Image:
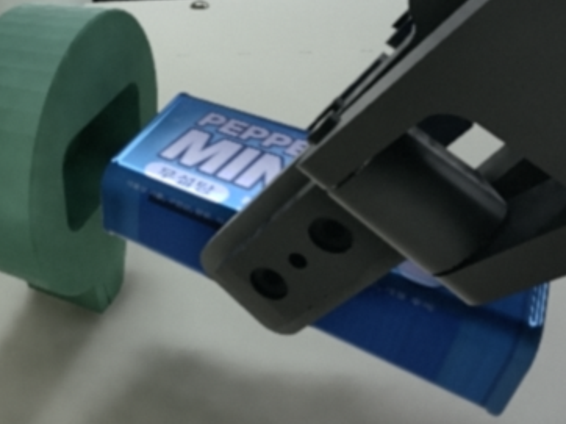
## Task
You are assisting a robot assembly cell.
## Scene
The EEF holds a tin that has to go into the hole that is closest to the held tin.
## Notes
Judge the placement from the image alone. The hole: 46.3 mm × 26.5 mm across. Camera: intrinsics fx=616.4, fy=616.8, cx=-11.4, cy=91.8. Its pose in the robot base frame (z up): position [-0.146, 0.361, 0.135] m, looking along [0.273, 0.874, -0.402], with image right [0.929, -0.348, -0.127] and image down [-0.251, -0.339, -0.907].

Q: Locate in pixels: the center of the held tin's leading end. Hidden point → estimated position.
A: [145, 158]
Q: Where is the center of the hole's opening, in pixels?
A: [106, 152]
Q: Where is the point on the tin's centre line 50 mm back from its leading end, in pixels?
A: [362, 243]
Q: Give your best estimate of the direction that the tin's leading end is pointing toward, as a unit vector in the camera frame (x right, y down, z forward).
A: [-0.74, -0.29, 0.60]
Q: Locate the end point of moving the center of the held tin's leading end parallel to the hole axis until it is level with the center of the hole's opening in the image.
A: [106, 150]
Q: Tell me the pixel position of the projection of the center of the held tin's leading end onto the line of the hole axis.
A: [145, 160]
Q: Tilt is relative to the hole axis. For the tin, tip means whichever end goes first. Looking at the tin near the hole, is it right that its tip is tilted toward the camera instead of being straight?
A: No
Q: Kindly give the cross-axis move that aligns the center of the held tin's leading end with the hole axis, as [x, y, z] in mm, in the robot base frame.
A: [-0.2, -0.1, -0.5]
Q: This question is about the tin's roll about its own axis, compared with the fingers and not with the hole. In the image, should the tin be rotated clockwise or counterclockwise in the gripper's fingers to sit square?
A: clockwise
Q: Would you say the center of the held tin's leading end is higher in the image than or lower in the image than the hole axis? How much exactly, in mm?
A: Higher, 1 mm
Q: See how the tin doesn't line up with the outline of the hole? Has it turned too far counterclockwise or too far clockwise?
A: counterclockwise
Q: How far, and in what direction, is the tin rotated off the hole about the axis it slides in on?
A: 7 degrees counterclockwise
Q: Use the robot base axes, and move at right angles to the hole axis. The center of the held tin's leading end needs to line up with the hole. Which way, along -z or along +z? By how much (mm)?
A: 0 mm
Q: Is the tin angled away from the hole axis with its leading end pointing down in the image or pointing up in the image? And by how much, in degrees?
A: Up, 9 degrees
